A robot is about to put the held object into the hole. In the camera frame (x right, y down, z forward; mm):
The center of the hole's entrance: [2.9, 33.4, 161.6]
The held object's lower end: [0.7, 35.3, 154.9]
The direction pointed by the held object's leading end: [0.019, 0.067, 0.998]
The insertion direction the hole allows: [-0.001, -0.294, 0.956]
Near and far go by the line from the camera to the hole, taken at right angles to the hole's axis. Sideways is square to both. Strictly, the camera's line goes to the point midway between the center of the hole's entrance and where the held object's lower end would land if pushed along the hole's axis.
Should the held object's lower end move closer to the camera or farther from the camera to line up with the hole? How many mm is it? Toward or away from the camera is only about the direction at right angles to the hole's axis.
0 mm
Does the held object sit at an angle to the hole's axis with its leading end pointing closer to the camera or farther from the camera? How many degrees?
21.0° farther
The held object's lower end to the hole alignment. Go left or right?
Right
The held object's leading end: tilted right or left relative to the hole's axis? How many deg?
0.7° right
